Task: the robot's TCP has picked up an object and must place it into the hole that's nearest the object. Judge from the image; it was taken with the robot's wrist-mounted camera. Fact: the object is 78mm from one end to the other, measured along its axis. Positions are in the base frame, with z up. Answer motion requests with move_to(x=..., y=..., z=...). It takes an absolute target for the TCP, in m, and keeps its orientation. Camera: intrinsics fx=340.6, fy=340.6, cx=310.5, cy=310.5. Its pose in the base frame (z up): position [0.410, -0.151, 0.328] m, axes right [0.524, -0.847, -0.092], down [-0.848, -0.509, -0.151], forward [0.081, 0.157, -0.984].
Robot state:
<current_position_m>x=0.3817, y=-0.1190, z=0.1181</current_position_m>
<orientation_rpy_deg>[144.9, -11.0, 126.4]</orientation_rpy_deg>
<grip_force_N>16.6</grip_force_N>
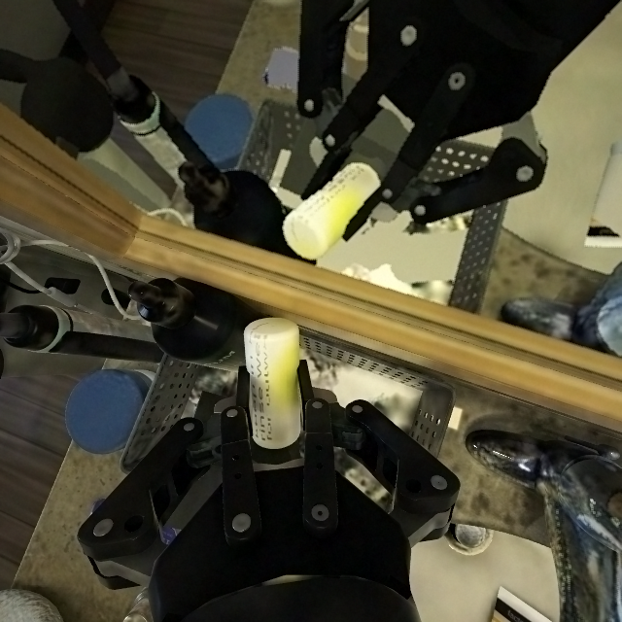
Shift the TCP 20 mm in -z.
move_to(x=0.3817, y=-0.1190, z=0.0981)

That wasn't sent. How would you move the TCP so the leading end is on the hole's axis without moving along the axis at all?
move_to(x=0.3822, y=-0.1181, z=0.1161)
